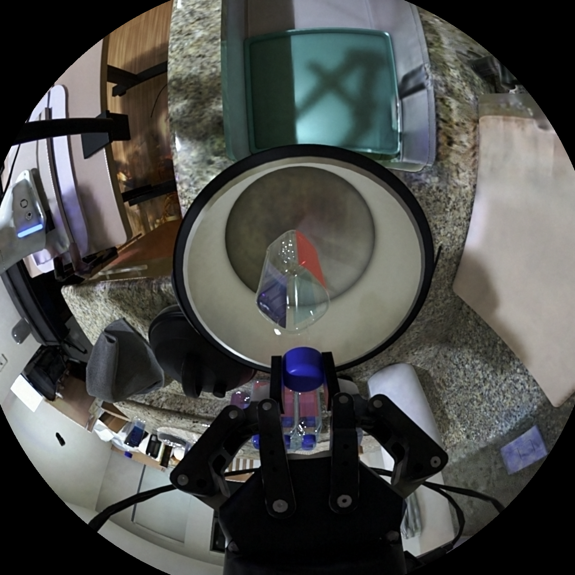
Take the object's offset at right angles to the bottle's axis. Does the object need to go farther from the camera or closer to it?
Closer to the camera, by 7.5 mm.
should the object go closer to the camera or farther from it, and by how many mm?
closer to the camera, 7.5 mm
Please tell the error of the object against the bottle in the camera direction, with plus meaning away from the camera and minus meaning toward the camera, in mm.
+7.5 mm
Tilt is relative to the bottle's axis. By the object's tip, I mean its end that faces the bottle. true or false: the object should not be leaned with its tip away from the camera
true
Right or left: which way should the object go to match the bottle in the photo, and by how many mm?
Left, 6.3 mm
